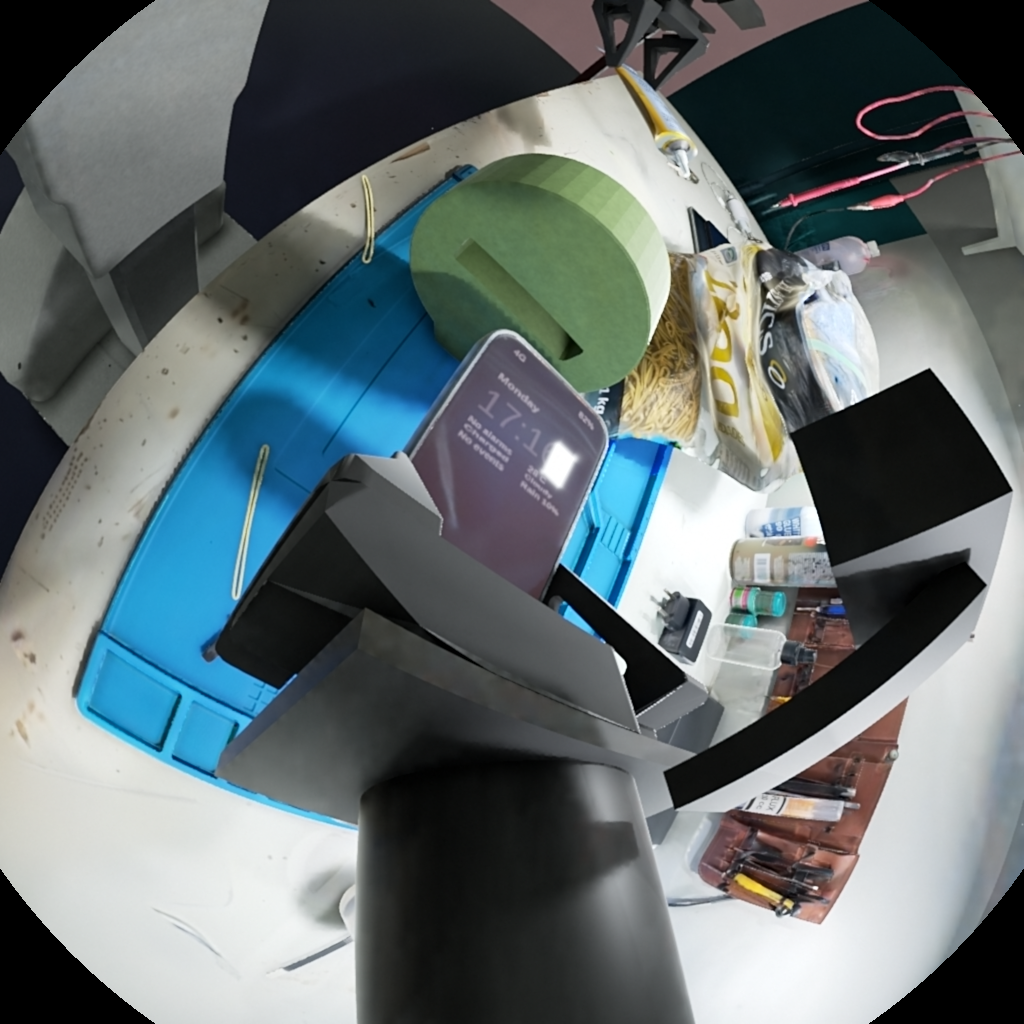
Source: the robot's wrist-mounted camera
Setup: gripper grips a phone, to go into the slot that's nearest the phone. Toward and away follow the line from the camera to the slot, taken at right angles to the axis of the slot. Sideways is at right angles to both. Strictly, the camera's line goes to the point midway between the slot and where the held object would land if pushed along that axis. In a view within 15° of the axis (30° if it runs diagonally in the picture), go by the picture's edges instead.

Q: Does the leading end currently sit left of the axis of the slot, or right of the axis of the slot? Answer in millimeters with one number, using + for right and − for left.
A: +34

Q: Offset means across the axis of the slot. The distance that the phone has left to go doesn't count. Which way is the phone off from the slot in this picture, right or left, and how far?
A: Right, 34 mm

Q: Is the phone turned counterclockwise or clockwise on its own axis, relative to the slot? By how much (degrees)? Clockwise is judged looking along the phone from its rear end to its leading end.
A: 0°

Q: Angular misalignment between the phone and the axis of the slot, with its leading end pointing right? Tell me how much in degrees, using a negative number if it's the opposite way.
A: -1
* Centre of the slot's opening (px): x=519, y=302
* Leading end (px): x=555, y=380
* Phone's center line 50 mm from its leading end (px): x=507, y=469
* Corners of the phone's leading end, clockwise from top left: x=497, y=338, x=514, y=327, x=607, y=421, x=588, y=426
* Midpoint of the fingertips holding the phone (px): x=476, y=525
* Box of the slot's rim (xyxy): [451, 236, 585, 362]
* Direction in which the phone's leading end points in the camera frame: [0.42, -0.84, 0.35]
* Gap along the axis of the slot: 33 mm
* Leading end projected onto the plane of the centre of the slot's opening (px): x=580, y=335
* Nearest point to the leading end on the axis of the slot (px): x=487, y=343
